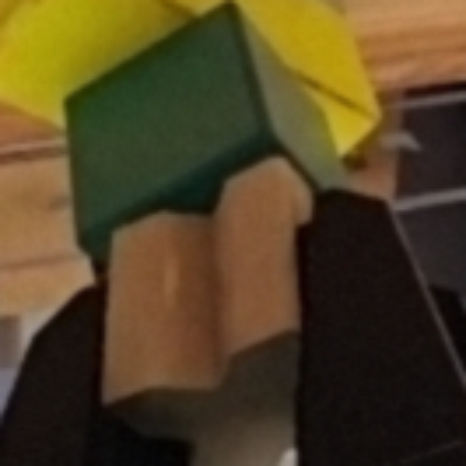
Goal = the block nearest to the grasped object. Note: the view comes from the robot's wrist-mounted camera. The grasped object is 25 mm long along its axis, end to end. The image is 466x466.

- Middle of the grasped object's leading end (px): [246, 248]
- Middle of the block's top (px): [231, 251]
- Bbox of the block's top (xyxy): [71, 135, 376, 349]
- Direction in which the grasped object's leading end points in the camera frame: [-0.06, -0.69, 0.72]
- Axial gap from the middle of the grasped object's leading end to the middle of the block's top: 3.3 mm
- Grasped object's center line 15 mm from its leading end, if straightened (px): [269, 344]
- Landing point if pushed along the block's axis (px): [242, 229]

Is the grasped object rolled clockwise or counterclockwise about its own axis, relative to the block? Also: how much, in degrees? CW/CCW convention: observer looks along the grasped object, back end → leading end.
1° counterclockwise

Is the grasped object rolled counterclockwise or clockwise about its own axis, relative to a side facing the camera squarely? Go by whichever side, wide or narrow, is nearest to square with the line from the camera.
Counterclockwise

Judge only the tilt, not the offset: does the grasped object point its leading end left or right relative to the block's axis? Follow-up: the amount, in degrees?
8° right

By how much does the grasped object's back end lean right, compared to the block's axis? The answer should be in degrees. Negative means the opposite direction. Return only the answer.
-8

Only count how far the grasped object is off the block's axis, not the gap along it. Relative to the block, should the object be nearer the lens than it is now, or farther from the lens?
Farther

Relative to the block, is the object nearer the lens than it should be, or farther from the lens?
Nearer

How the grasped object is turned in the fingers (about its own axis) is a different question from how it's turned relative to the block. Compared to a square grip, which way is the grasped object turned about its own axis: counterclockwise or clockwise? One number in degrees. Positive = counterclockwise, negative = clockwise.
0

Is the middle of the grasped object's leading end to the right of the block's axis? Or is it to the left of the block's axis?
Right

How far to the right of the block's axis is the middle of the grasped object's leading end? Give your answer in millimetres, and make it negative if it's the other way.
2.1
